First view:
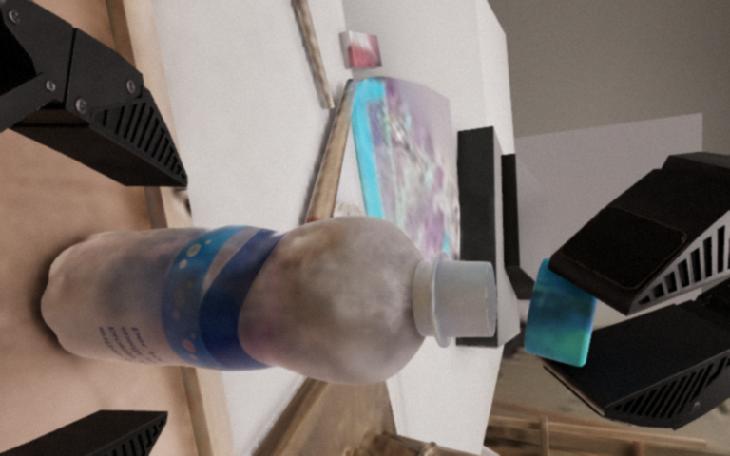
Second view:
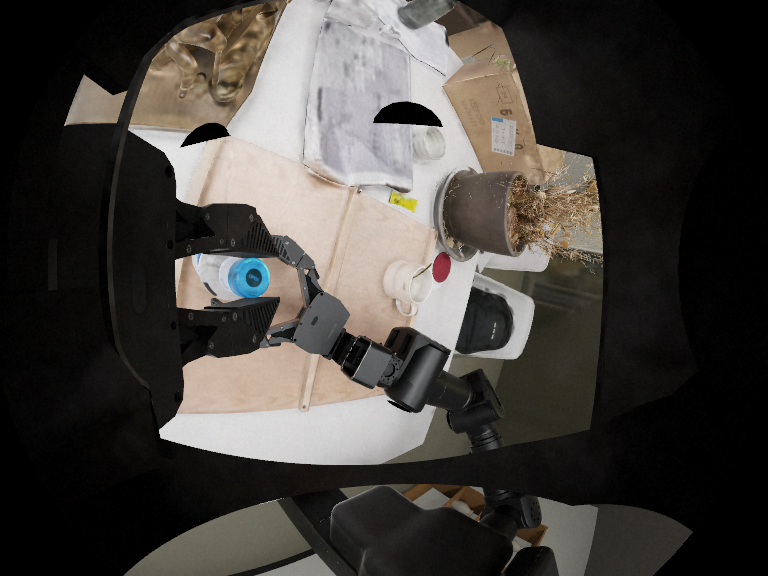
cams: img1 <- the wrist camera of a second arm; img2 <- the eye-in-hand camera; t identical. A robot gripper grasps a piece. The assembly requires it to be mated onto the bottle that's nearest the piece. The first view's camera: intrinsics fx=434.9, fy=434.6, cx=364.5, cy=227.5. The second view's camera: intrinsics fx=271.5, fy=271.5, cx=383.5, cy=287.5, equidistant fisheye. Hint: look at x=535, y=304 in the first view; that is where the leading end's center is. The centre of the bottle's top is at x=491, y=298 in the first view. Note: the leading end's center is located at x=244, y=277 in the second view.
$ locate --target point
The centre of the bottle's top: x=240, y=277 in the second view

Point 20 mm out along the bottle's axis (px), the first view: x=556, y=299
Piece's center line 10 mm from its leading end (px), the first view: x=569, y=312
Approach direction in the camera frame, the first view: [-0.91, 0.06, 0.41]
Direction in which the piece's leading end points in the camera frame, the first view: [-0.86, -0.17, 0.48]
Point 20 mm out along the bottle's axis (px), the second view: x=246, y=281
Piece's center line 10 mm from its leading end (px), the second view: x=250, y=277
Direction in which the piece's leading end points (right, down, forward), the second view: [-0.81, -0.03, 0.59]
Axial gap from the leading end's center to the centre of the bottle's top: 13.8 mm
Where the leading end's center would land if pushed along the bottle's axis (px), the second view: x=240, y=275
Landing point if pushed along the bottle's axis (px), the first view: x=491, y=304
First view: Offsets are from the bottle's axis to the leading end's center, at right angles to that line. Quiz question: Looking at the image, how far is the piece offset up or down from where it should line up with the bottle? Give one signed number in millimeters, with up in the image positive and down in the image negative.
-1.8 mm
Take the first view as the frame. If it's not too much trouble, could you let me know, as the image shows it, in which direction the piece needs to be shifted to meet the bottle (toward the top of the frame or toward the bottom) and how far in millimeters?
Toward the top of the frame, 1.8 mm
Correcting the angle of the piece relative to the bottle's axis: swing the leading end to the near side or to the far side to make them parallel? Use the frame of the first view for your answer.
Near side
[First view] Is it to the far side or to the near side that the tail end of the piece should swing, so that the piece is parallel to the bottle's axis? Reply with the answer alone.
Far side
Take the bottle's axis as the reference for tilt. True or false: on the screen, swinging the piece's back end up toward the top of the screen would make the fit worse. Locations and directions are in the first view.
False
